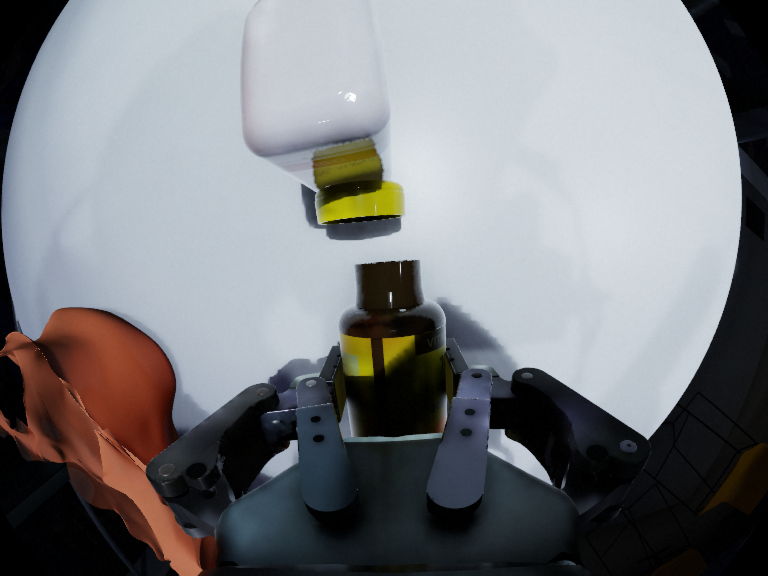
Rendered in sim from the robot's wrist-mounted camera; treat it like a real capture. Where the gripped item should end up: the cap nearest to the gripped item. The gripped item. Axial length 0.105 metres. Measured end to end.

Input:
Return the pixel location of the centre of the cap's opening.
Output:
(361, 219)
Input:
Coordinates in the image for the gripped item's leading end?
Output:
(387, 261)
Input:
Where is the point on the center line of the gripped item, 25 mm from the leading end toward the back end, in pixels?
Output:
(391, 315)
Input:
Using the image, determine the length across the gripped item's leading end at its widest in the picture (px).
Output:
67
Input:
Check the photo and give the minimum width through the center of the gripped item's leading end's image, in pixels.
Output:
1
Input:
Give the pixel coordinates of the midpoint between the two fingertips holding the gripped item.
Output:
(394, 359)
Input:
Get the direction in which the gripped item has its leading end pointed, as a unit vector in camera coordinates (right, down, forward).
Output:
[-0.07, -0.99, -0.10]
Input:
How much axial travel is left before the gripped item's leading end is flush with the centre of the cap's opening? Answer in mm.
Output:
20 mm
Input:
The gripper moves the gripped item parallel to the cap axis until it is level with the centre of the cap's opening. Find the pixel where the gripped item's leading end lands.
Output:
(383, 217)
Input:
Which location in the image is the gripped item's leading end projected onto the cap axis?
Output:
(366, 263)
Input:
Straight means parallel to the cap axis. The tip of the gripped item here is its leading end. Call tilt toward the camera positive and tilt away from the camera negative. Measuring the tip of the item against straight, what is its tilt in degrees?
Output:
-4°
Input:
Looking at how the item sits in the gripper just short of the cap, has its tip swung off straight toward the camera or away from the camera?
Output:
Its tip has swung 4° away from the camera.
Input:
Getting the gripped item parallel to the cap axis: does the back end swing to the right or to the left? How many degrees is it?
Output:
1° right
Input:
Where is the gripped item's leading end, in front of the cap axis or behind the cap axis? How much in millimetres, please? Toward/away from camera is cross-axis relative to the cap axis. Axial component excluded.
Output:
Can't tell exactly from this view: probably between 12 mm in front and 15 mm behind. I'd look again from closer, or from another side.
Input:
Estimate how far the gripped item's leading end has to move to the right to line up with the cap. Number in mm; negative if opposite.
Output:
-10
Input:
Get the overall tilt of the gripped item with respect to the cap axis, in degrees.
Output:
4
